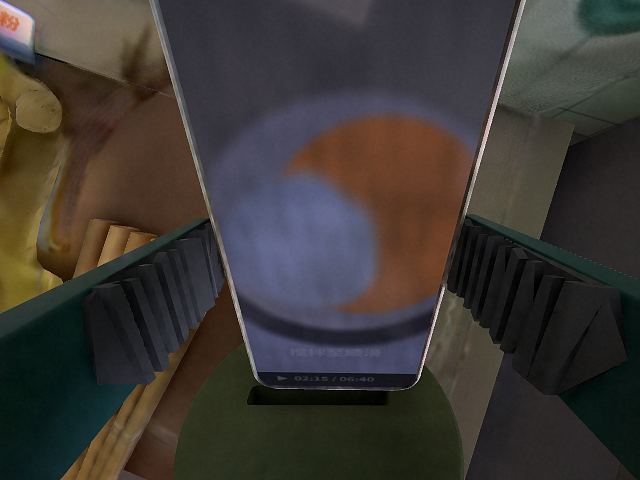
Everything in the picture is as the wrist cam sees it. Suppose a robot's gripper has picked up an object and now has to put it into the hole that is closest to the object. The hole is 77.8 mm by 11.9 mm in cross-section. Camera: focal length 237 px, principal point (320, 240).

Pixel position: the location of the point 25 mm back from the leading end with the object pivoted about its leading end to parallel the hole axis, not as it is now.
(334, 338)
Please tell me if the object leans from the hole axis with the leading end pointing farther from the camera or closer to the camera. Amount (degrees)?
11.2 degrees farther
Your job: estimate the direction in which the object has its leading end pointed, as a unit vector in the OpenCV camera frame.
[0.03, 0.88, 0.48]
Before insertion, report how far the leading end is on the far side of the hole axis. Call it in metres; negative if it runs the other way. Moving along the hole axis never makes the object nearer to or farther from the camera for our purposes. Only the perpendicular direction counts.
-0.0081
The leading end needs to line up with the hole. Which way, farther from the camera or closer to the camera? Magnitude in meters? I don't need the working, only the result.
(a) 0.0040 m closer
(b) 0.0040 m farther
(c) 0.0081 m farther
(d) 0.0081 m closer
c
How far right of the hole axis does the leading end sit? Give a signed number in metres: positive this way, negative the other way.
0.0089
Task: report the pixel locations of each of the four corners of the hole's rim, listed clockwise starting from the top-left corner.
(252, 385), (386, 385), (392, 405), (245, 405)
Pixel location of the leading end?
(335, 380)
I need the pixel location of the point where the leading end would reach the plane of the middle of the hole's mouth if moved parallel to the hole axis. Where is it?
(335, 408)
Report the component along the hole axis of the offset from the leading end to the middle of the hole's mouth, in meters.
0.0190
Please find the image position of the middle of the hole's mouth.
(318, 394)
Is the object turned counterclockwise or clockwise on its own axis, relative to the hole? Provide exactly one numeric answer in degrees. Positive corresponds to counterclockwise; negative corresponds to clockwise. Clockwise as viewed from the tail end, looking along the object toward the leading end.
-0.7
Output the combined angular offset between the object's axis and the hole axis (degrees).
11.2
